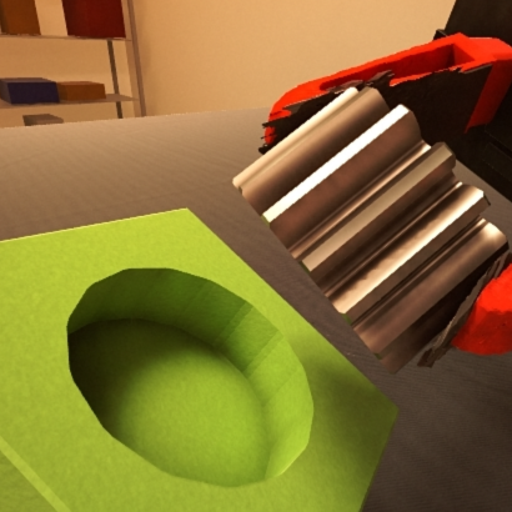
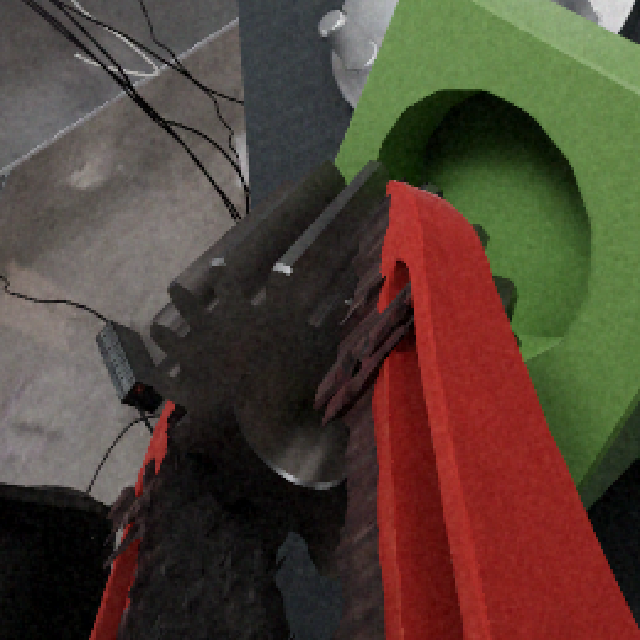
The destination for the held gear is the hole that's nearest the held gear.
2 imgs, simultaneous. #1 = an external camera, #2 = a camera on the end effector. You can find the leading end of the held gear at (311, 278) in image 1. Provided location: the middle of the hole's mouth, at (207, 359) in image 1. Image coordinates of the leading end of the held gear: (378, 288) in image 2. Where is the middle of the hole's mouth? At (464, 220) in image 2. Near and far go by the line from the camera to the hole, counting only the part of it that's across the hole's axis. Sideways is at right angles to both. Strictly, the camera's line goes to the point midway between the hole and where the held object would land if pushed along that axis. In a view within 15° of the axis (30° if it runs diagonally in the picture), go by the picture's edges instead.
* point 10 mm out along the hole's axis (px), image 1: (237, 323)
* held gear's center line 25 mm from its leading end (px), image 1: (420, 188)
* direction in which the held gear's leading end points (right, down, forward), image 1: [-0.77, 0.63, -0.11]
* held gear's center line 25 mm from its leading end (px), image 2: (292, 424)
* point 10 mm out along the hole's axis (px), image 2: (428, 229)
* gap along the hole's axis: 23.9 mm
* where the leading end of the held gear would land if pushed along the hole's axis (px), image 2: (472, 256)
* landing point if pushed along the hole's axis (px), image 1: (237, 366)
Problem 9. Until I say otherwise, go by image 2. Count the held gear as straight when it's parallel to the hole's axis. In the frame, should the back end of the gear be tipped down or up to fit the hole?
up
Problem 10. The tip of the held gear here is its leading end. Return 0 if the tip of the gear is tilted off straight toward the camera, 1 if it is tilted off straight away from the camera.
1
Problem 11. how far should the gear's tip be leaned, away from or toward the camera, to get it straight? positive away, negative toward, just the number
-11°
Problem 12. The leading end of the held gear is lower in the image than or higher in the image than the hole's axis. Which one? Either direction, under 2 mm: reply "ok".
lower
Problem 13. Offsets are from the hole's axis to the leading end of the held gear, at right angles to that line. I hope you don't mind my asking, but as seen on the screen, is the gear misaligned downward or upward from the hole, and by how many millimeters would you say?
Downward, 6.2 mm
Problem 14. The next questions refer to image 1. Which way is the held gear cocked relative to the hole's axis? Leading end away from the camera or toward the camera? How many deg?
toward, 25 degrees
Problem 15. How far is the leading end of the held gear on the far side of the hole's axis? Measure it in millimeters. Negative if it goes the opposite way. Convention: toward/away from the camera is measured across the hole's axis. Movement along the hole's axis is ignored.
3.6
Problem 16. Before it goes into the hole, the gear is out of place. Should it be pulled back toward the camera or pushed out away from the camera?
Pulled back
